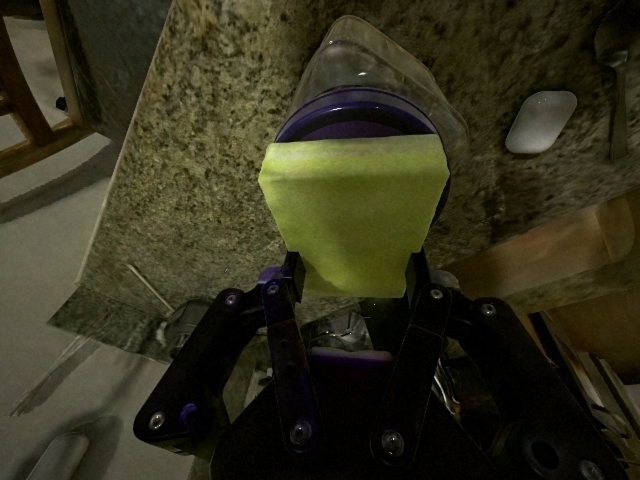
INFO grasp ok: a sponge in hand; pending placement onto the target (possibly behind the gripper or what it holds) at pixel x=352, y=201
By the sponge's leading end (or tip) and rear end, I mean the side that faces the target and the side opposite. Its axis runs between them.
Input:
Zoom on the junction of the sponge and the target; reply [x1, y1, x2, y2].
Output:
[140, 40, 530, 430]
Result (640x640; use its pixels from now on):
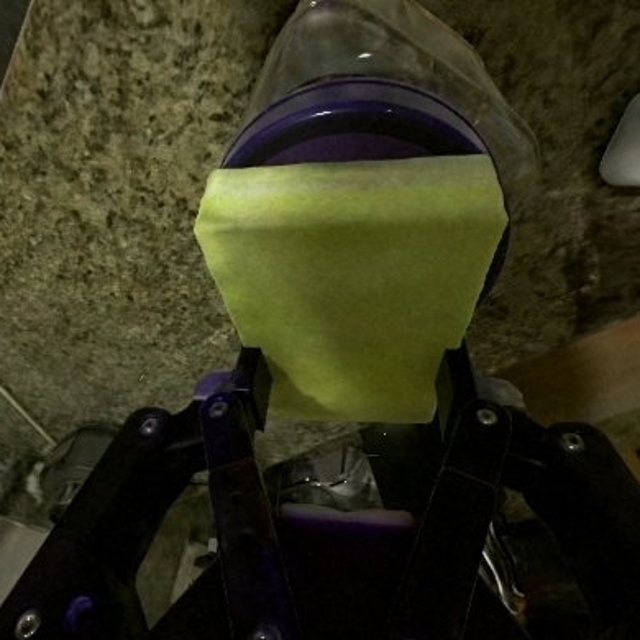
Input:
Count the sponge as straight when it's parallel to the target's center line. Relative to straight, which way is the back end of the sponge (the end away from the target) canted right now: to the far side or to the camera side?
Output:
Far side
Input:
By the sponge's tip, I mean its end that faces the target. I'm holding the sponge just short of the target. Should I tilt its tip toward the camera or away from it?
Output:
Away from the camera.
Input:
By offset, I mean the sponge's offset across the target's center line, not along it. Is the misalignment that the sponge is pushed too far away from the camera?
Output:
Yes
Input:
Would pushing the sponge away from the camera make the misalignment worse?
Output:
Yes
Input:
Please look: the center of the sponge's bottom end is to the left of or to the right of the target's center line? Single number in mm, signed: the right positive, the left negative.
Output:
1
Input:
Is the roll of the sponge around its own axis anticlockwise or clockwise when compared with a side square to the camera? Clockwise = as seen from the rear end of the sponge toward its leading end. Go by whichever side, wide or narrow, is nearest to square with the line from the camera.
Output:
anticlockwise
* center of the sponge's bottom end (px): (348, 303)
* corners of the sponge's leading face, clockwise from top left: (206, 166), (495, 149), (428, 379), (278, 377)
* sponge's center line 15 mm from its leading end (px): (348, 339)
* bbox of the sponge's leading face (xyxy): [206, 149, 495, 379]
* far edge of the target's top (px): (345, 360)
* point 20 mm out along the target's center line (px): (347, 300)
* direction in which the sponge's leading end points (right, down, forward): [0.08, -0.83, 0.55]
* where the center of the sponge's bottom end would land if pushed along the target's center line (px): (350, 268)
